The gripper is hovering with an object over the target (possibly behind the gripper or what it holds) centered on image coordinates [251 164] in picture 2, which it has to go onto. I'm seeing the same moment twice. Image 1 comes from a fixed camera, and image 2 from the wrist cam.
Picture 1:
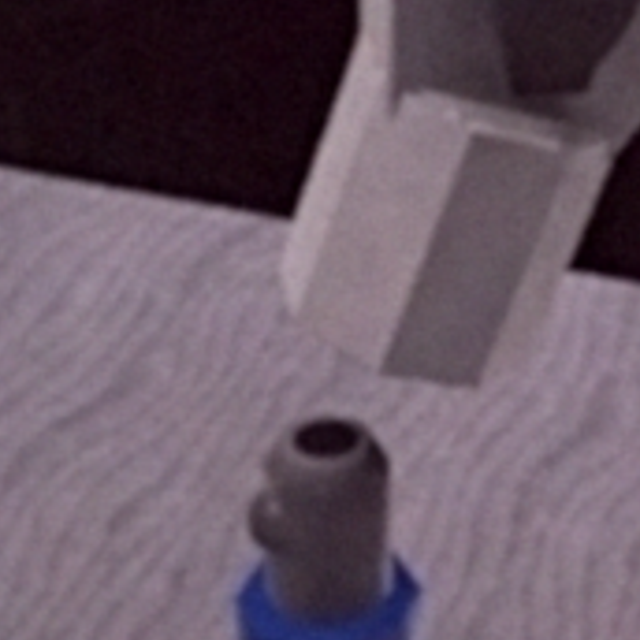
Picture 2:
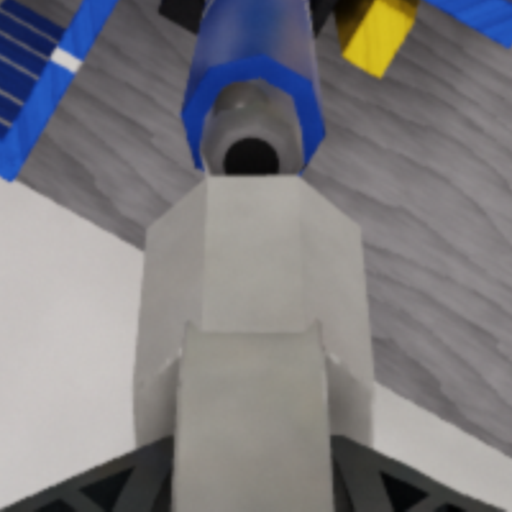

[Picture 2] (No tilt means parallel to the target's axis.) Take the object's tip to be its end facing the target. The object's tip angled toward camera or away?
toward

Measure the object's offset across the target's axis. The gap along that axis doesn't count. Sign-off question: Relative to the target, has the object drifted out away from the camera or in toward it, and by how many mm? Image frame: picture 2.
Out away from the camera, 5.1 mm

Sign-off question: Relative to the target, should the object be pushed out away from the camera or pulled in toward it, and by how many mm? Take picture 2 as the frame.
In toward the camera, 5.1 mm
